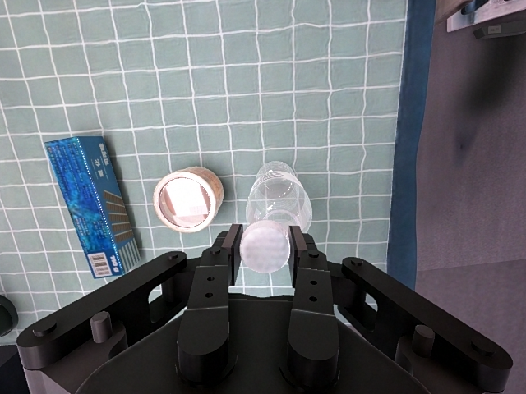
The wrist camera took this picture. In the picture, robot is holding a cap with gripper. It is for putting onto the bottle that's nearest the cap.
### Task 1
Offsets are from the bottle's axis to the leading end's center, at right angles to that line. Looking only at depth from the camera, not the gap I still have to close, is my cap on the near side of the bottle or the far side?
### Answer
It's on the near side.
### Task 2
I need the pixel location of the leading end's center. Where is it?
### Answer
[265, 241]
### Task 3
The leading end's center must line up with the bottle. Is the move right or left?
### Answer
right
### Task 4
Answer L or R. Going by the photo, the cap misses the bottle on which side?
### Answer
L
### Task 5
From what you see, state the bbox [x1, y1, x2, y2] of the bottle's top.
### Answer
[262, 218, 299, 253]
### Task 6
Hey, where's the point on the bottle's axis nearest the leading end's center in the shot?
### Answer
[281, 245]
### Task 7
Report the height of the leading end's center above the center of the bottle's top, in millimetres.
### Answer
14.3 mm
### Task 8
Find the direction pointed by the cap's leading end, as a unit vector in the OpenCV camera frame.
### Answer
[0.02, -0.26, 0.97]
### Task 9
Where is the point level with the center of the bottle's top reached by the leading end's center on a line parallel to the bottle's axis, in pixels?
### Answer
[265, 232]
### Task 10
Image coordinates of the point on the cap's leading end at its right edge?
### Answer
[289, 241]
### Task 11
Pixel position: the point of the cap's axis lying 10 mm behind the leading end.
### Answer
[264, 248]
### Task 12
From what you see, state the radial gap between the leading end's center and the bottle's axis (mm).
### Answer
10.9 mm
